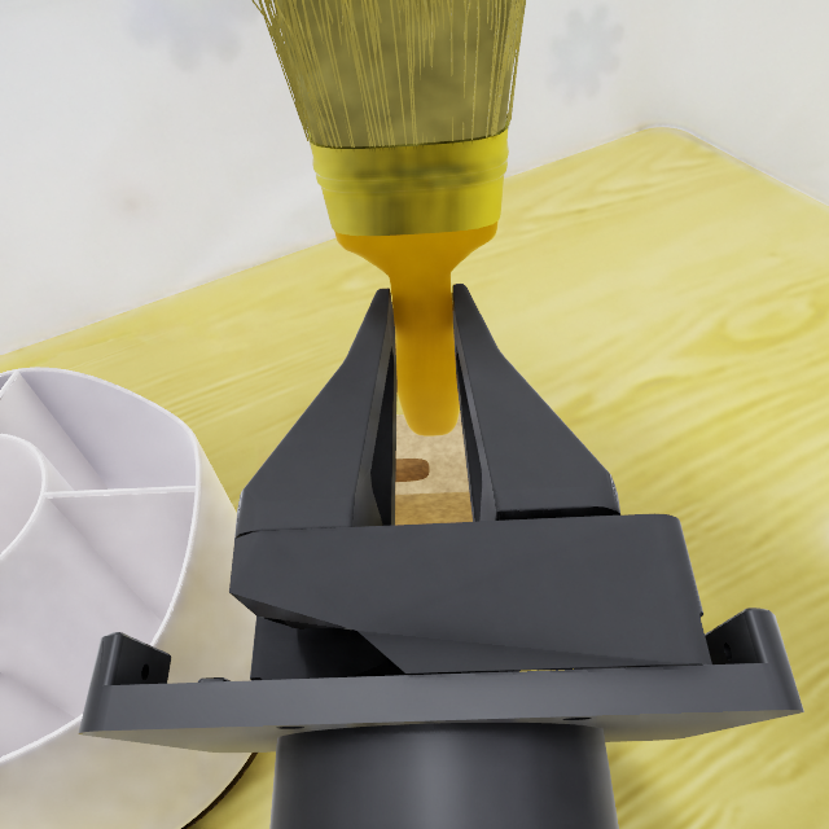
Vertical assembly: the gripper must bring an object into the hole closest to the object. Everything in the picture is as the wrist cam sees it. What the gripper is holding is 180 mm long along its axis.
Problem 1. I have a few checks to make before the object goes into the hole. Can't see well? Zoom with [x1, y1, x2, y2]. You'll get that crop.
[260, 250, 580, 570]
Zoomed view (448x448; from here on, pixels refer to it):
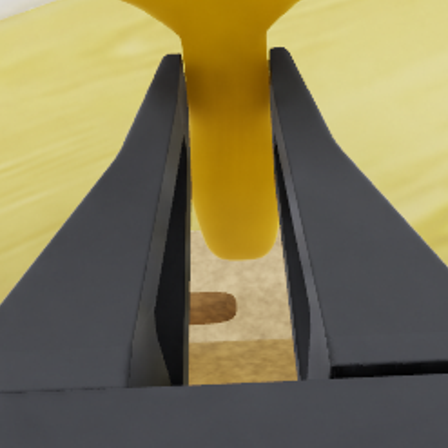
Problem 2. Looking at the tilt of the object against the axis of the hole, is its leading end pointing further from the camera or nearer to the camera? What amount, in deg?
further, 16°
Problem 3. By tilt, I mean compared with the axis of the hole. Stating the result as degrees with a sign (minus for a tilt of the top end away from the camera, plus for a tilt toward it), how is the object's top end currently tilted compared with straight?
+16°
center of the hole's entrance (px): (198, 308)
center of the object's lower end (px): (242, 252)
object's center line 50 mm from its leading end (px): (234, 162)
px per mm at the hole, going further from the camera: 2.7
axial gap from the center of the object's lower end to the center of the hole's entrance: 23.2 mm
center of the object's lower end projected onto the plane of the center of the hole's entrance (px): (246, 303)
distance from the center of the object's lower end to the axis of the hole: 14.0 mm
